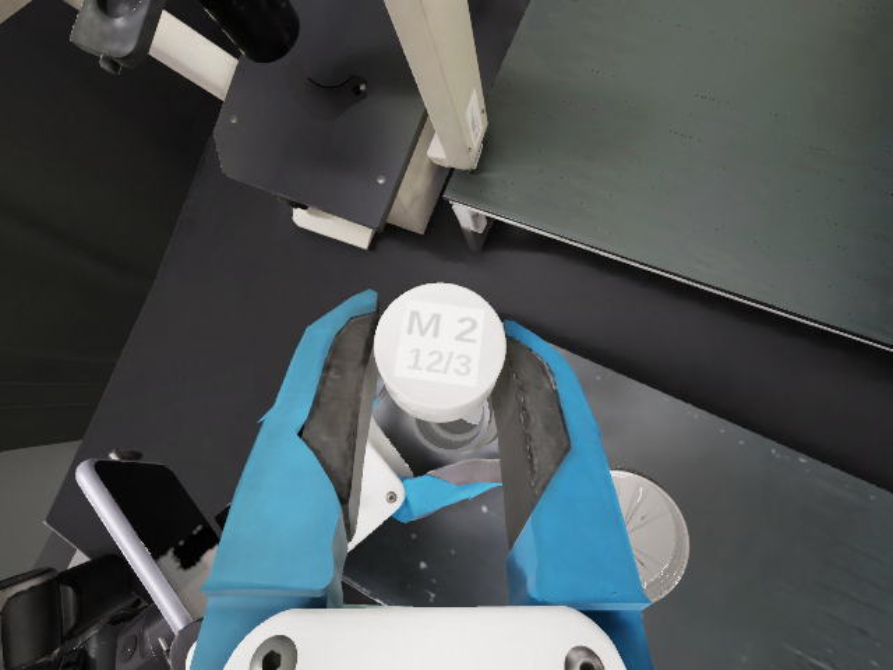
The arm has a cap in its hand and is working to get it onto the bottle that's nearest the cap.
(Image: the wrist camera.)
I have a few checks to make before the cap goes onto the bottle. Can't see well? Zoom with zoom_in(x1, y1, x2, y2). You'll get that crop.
zoom_in(300, 170, 560, 430)
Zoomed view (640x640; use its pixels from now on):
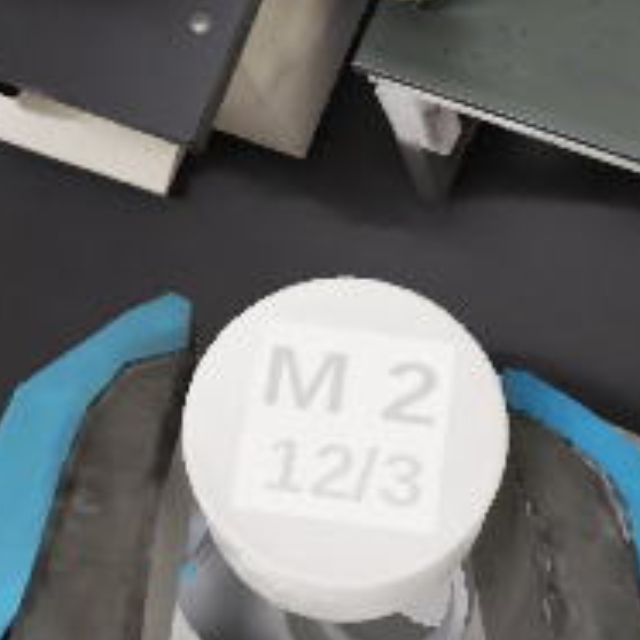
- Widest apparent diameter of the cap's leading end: 284 px
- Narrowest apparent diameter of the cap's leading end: 274 px
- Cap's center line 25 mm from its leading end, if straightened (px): (307, 473)
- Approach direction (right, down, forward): [0.17, 0.09, 0.98]
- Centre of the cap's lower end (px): (345, 477)
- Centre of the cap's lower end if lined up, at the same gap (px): (331, 621)
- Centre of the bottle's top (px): (367, 599)

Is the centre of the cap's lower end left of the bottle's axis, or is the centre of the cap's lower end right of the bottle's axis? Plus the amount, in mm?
Right, 2.0 mm

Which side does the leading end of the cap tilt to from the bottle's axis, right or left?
Left

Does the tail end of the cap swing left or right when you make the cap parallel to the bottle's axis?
Left
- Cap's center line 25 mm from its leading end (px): (345, 427)
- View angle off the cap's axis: 14.0°

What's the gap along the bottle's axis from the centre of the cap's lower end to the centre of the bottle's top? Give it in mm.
Unclear from nearly end-on: about 20 to 39 mm. A look from the side would help.

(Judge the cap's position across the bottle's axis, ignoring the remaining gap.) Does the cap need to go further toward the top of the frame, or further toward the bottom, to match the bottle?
Further toward the bottom

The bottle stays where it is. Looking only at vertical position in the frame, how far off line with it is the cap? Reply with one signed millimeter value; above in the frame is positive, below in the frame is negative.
+20.7 mm

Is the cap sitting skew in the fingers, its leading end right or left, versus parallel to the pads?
Right
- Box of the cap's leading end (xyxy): [203, 345, 486, 621]
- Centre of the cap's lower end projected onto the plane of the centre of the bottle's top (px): (378, 481)

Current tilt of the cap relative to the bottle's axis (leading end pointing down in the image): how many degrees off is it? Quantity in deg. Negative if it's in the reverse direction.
12.7

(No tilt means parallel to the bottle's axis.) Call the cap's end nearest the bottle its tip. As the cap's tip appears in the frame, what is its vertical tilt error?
Tip tilted down
